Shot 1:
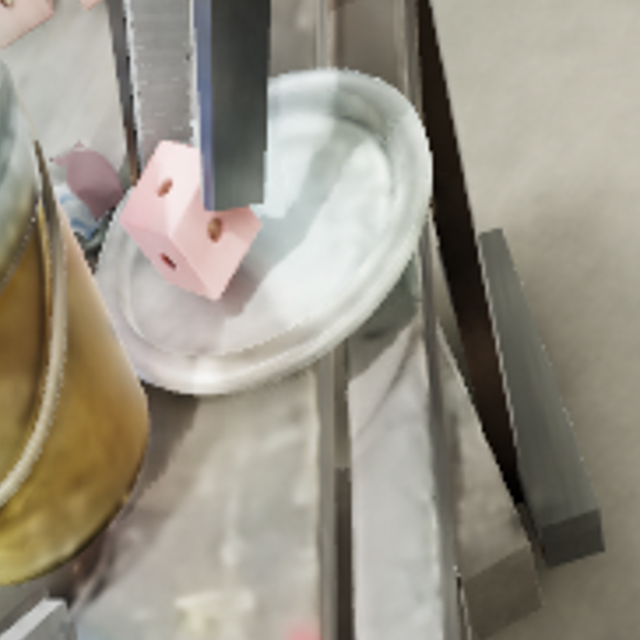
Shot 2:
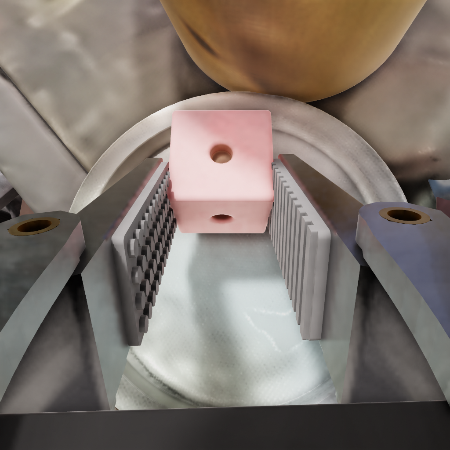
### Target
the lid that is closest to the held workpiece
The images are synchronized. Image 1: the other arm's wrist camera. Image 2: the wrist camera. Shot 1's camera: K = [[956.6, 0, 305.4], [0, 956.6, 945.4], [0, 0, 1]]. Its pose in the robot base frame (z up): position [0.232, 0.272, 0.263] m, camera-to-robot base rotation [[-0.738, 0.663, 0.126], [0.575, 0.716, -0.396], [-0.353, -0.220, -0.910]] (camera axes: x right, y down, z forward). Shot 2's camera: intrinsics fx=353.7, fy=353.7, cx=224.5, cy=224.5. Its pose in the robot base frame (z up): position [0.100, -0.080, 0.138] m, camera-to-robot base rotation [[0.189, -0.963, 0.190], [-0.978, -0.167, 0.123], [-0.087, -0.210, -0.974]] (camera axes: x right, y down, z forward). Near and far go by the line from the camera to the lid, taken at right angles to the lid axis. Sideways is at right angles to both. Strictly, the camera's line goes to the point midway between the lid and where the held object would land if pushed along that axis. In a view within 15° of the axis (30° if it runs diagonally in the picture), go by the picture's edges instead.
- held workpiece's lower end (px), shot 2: [222, 195]
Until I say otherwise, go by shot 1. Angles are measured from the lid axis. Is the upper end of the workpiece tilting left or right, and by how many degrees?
Left, 9 degrees
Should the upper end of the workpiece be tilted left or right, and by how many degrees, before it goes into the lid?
Right, 9 degrees
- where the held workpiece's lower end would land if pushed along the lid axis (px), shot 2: [223, 199]
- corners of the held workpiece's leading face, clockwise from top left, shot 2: [183, 159], [262, 159], [264, 234], [179, 234]
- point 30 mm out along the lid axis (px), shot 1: [214, 139]
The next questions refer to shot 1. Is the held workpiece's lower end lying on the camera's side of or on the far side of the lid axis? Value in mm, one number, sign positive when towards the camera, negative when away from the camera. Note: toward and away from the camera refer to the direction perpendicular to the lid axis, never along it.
12.2
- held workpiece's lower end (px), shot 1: [214, 255]
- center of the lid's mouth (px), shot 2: [231, 253]
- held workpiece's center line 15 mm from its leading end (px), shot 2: [222, 175]
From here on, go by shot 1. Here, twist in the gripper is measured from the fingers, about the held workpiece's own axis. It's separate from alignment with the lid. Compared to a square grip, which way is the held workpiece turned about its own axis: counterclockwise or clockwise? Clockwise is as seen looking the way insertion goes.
clockwise
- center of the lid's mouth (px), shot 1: [250, 220]
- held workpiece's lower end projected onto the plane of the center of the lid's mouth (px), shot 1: [221, 268]
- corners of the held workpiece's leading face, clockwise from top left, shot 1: [211, 209], [263, 224], [218, 302], [168, 284]
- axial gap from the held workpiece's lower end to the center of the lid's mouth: 5.4 mm
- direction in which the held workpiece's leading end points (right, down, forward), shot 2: [0.01, 0.34, 0.94]
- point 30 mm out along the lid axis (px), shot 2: [224, 239]
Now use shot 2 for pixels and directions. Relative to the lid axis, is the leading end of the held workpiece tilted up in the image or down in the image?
down
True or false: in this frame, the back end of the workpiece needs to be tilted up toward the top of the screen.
False
